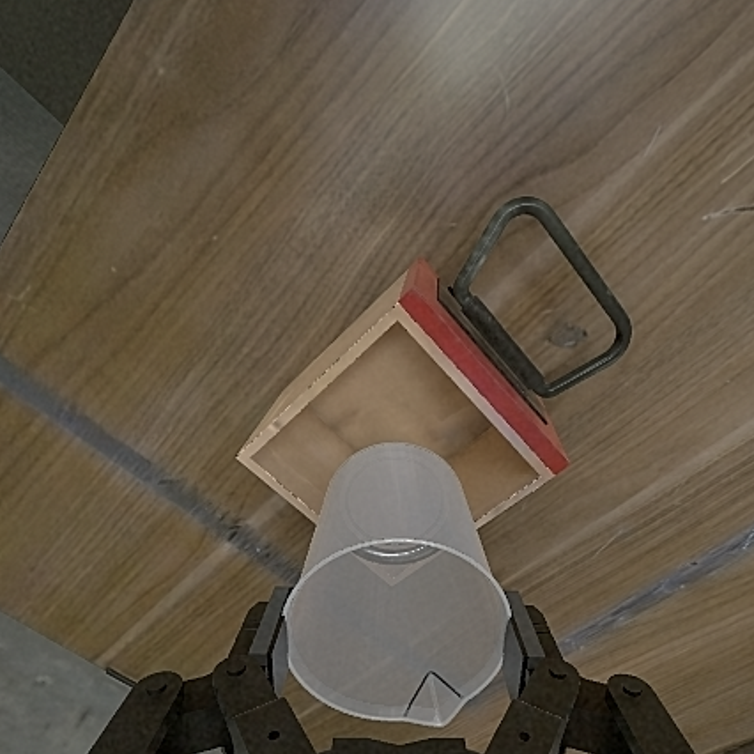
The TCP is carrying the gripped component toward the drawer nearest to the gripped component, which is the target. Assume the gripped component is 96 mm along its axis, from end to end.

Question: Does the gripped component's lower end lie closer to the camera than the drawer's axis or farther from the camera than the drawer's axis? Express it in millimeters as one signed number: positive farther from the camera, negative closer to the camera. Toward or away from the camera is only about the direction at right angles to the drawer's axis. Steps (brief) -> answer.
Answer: Leading end at (395, 501), drawer at (394, 467)
Gap along the axis ≈ 7.1 mm
Pushed straight in, it lands at (396, 493)
Its miss has a component of 25.6 px farther from the camera
Scale that way ≈ 1.7 px/mm
Offset = 25.6 / 1.7 = 15.1 mm
So: 15.1
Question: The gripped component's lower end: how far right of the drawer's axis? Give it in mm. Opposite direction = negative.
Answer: 2.5
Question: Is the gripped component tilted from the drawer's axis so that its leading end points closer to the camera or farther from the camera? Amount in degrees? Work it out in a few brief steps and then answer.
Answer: If it were straight, the gripped component would be seen about 34° from end-on
It's seen about 28° from end-on
Its tail end leans 34 - 28 = 6° closer to the camera, so its leading end points farther from the camera
So: farther, 6 deg
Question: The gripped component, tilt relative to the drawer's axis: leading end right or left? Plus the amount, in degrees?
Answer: left, 4 deg
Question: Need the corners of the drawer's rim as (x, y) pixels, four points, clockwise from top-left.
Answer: (249, 458), (397, 319), (541, 476), (392, 578)
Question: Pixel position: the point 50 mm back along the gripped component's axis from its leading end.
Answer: (396, 558)
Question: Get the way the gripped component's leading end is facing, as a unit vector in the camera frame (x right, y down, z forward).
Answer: [-0.05, -0.40, 0.91]
